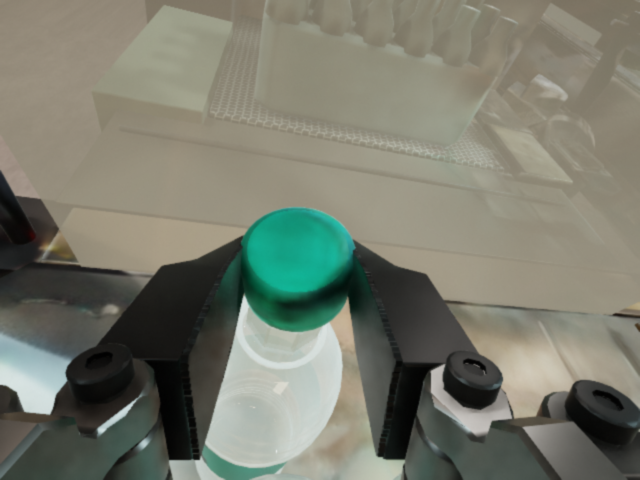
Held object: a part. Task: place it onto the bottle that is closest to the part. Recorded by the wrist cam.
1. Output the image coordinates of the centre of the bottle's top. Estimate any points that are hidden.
x=291, y=297
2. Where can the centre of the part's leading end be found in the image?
x=297, y=282
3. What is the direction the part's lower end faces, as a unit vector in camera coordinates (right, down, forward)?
[-0.07, 0.60, 0.79]
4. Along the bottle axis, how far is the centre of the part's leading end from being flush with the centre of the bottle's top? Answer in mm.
7.9 mm
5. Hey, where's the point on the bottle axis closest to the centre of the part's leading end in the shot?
x=295, y=282
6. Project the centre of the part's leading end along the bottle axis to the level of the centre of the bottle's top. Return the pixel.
x=292, y=296
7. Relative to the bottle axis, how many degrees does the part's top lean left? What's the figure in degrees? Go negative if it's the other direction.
8.3
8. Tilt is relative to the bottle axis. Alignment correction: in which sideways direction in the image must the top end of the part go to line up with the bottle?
Right
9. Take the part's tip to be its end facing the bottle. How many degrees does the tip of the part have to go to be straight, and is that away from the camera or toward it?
7.4°, toward the camera
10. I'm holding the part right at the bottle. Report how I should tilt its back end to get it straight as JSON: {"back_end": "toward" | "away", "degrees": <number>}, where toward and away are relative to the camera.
{"back_end": "away", "degrees": 7.4}
